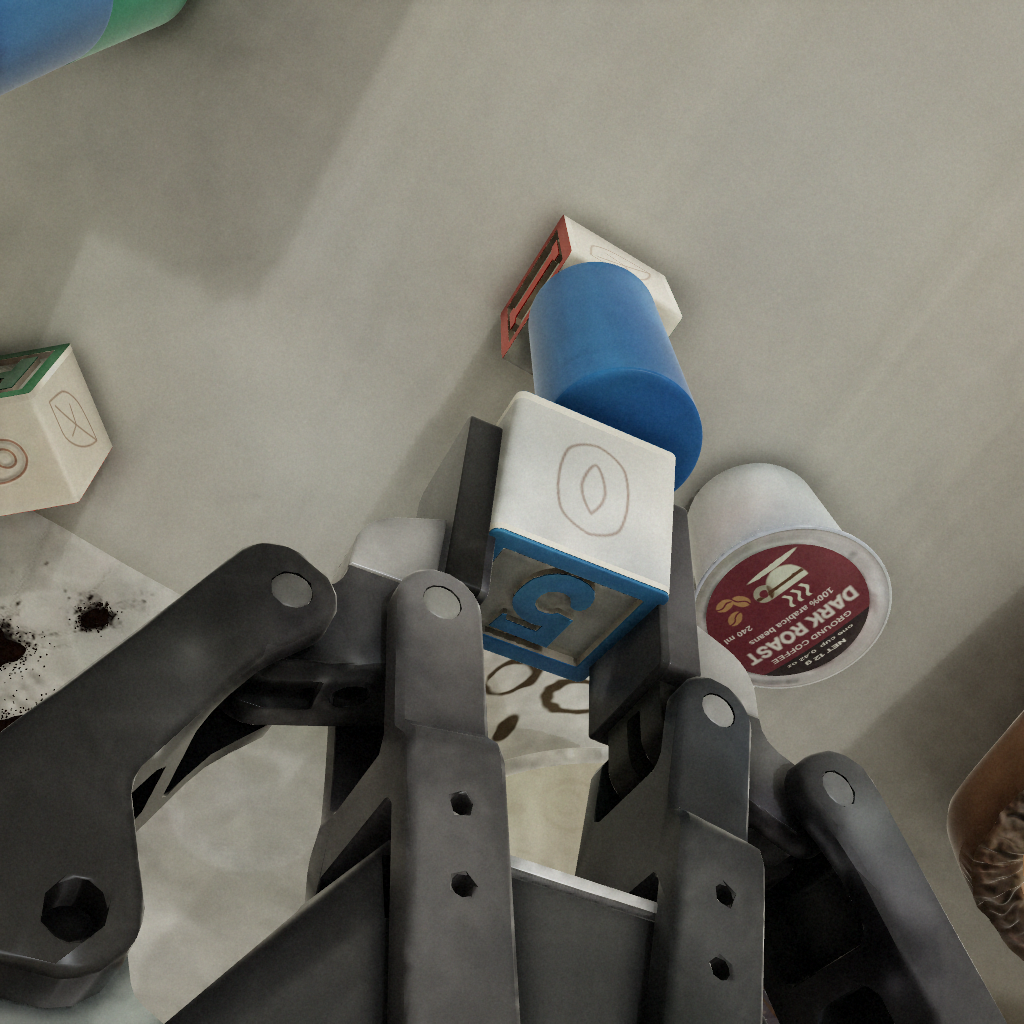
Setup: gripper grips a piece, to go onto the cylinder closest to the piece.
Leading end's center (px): (560, 474)
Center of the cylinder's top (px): (622, 443)
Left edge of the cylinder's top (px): (541, 458)
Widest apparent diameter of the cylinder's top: 164 px
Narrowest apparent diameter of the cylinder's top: 143 px
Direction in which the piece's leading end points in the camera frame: [0.13, -0.75, 0.64]
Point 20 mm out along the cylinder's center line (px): (635, 499)
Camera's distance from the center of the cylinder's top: 19.5 cm
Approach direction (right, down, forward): [-0.02, -0.51, 0.86]
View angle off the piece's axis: 48 deg
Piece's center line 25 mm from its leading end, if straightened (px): (570, 553)
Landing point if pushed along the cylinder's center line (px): (557, 451)
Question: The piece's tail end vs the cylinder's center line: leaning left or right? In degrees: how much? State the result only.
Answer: Left, 12 deg
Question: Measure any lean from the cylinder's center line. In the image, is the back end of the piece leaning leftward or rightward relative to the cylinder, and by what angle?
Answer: Leftward, 12°
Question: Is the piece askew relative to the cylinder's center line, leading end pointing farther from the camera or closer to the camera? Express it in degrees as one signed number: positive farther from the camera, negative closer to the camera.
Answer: -17
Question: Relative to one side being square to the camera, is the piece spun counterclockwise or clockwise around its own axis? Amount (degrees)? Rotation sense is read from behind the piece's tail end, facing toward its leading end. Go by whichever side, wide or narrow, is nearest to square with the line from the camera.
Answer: Clockwise, 21 deg
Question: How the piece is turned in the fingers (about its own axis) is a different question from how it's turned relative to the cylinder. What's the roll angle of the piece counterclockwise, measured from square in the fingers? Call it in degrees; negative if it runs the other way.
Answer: 1
